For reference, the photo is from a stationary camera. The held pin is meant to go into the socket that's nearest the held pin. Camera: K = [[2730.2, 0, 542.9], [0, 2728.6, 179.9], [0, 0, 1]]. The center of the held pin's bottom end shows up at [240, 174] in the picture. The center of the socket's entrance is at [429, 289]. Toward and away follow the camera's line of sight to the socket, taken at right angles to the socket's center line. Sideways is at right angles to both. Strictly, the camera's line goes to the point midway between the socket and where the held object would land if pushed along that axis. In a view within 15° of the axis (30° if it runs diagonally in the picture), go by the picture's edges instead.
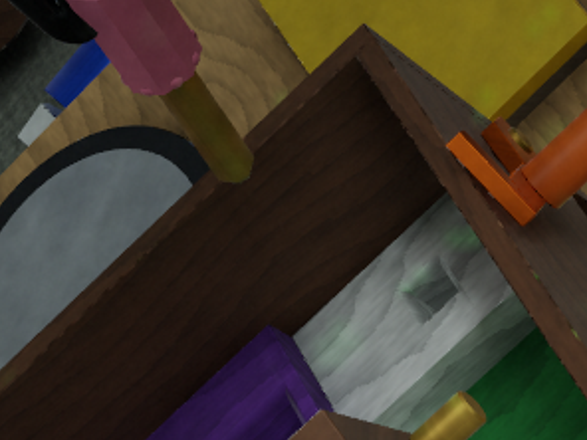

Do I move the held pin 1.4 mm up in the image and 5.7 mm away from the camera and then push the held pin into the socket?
Not yet. Tilt the held pin's tail end 13° down in the image and 10° away from the camera, pivoting on its leading end. Then make that move, and push it straight in.
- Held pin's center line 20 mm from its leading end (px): [187, 98]
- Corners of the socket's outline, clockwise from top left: [400, 290], [437, 255], [459, 288], [421, 323]
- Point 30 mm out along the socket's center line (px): [316, 213]
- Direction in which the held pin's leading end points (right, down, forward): [0.27, 0.51, 0.81]
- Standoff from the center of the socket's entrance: 52.7 mm
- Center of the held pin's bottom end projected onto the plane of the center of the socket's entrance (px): [446, 311]
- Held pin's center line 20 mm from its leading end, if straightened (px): [150, 114]
